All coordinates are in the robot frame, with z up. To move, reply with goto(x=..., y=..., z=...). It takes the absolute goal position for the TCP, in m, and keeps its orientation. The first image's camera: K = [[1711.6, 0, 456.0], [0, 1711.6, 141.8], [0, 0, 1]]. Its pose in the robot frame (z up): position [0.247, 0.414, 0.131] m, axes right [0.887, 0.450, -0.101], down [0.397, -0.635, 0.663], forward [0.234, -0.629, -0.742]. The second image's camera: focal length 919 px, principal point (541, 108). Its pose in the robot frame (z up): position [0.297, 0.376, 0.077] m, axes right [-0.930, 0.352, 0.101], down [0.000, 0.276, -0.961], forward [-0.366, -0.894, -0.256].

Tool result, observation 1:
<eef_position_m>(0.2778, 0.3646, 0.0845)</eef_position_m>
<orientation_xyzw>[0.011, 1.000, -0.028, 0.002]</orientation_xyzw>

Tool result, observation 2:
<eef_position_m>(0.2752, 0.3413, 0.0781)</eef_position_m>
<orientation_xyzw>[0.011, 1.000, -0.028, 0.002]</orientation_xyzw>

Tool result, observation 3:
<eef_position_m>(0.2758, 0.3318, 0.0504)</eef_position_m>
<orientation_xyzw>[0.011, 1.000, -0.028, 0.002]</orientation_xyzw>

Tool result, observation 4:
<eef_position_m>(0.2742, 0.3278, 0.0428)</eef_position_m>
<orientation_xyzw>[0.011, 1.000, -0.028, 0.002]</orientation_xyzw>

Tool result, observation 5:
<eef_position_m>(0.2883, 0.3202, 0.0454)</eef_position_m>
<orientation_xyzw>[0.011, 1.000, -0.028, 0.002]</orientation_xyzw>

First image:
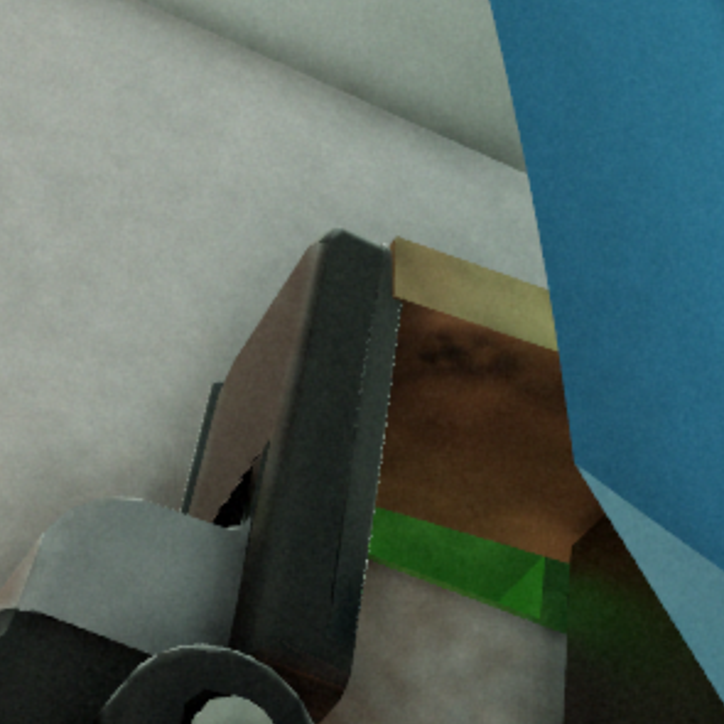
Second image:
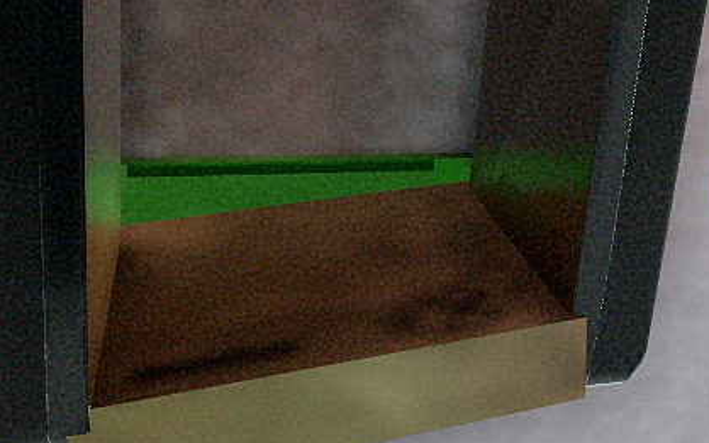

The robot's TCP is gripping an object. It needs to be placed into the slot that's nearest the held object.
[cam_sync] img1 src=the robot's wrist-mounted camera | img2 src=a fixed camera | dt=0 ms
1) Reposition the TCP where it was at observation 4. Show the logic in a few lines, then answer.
Now at (0.2883, 0.3202, 0.0454)
Move by (-0.0141, 0.0076, -0.0026)
x: 0.2883 - 0.0141 = 0.2742
y: 0.3202 + 0.0076 = 0.3278
z: 0.0454 - 0.0026 = 0.0428
Final answer: goto(x=0.2742, y=0.3278, z=0.0428)
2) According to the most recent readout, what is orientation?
[0.011, 1.000, -0.028, 0.002]
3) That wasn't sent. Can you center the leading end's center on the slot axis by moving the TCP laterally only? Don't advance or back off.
goto(x=0.2877, y=0.3202, z=0.0470)
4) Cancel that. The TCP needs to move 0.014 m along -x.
goto(x=0.2743, y=0.3202, z=0.0454)
